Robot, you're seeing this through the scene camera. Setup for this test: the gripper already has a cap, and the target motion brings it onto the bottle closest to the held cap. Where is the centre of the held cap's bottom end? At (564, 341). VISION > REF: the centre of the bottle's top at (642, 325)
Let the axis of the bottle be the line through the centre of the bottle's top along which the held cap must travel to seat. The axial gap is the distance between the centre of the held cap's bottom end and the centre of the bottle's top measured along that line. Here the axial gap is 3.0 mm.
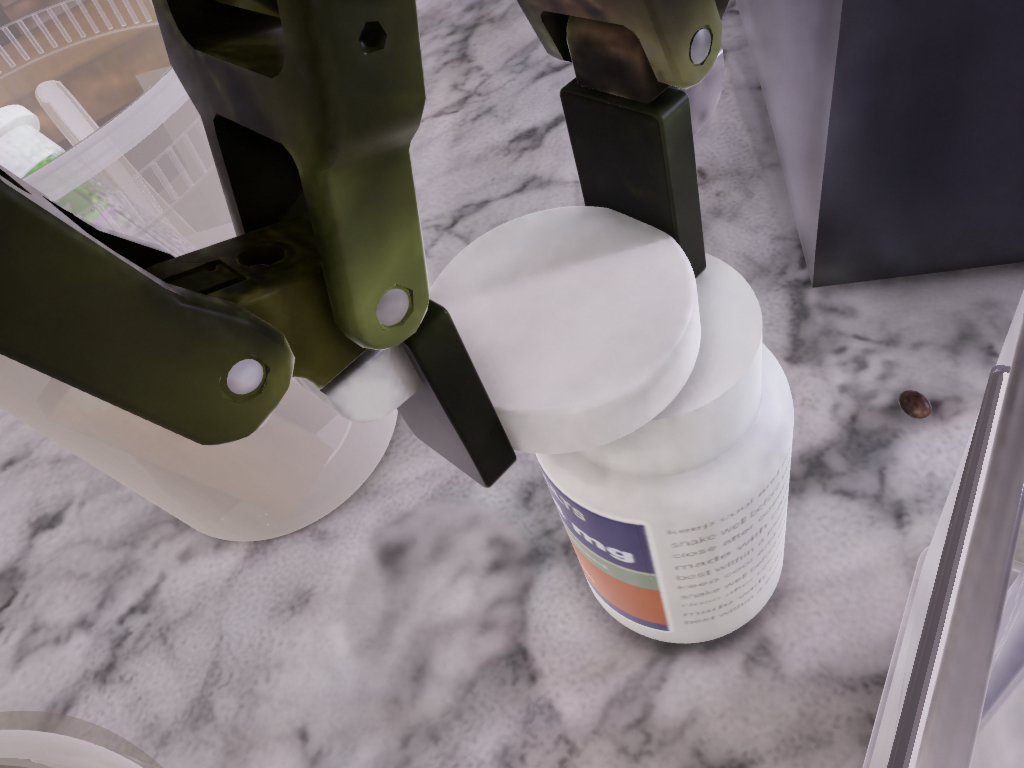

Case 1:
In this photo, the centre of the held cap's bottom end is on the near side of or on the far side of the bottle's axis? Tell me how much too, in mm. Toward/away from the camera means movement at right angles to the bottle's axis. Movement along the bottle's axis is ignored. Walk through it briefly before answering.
Bottom at (564, 341), bottle at (642, 325)
Gap along the axis ≈ 3.0 mm
Pushed straight on, it lands at (567, 352)
Its miss has a component of 9.4 px to the near side
Scale that way ≈ 4.28 px/mm
Offset = 9.4 / 4.28 = 2.2 mm
Answer: 2.2 mm to the near side

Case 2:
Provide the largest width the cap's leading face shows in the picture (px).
267

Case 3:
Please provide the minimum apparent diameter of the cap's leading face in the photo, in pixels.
201

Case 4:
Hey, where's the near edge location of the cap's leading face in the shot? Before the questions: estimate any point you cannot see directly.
(584, 451)

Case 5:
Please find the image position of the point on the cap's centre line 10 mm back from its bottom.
(552, 302)

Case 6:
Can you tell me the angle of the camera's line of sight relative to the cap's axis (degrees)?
42

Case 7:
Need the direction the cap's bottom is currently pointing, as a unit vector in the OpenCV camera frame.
[0.24, 0.60, 0.77]
